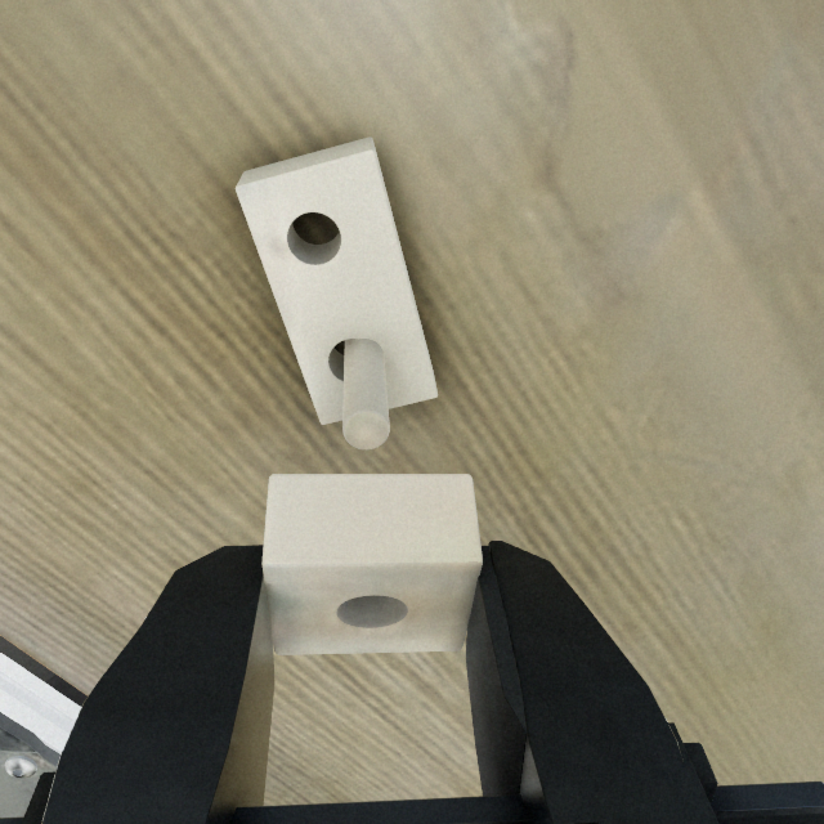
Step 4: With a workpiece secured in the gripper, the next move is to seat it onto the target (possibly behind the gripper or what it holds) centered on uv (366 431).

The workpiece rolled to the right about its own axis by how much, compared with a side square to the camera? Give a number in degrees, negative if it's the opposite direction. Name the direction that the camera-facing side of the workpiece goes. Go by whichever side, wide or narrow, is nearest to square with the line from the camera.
2

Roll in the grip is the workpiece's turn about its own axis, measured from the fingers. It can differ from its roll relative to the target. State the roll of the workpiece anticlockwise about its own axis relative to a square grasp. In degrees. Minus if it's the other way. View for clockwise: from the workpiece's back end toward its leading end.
-2

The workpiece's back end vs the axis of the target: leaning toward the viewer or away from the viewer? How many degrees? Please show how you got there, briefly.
If it were straight, the workpiece would be seen about 38° from end-on
It's seen about 58° from end-on
Its back end leans 58 - 38 = 20° away from the viewer, so its leading end points toward the viewer
Answer: away, 20 deg

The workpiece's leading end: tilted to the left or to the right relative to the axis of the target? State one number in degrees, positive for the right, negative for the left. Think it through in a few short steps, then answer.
Leading end at (369, 525)
10 mm back along its center line: (370, 581)
If it were straight, that would be at (371, 567)
The difference has a component of 0.6 px to the left
At about 6.7 px/mm, that's 0.6 / 6.7 = 0.1 mm
Its back end leans asin(0.1 / 10) = 1° that way, so its leading end points to the right
Answer: 1

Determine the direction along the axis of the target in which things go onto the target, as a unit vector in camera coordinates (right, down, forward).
[-0.07, -0.49, 0.87]

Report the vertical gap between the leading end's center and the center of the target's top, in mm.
30.4 mm

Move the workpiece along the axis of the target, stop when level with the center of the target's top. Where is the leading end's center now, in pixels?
(366, 428)
